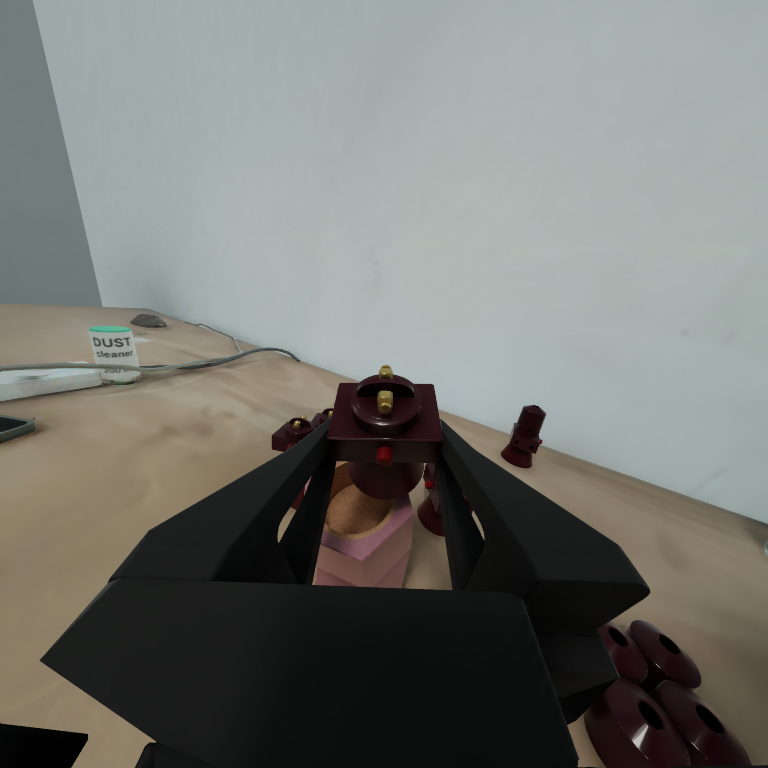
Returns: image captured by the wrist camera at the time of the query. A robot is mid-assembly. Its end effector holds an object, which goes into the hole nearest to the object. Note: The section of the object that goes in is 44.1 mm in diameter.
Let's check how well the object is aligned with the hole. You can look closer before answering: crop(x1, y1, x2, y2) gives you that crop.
crop(240, 340, 490, 590)
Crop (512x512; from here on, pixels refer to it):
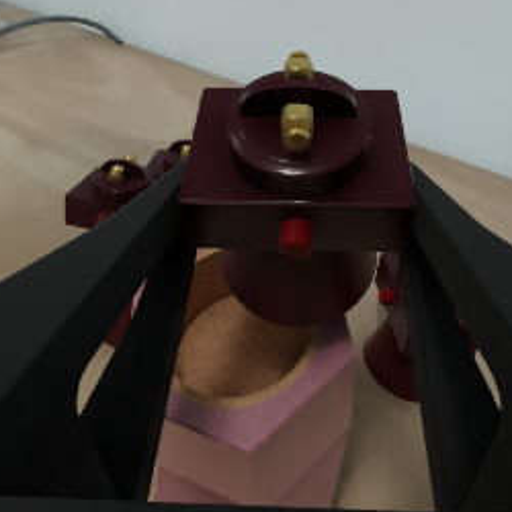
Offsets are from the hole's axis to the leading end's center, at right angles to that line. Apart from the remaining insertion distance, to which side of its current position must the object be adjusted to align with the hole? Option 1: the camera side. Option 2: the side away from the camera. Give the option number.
1
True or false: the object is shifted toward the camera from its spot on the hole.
False
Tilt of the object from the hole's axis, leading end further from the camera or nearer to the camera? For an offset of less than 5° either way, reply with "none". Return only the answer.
further
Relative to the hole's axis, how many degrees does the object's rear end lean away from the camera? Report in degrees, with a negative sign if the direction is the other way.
-7.9
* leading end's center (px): (298, 247)
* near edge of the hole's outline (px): (242, 396)
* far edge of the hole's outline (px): (233, 247)
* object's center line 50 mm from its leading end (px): (298, 130)
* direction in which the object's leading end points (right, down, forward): [0.01, 0.72, 0.69]
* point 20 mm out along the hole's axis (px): (229, 271)
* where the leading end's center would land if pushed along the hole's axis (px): (300, 279)
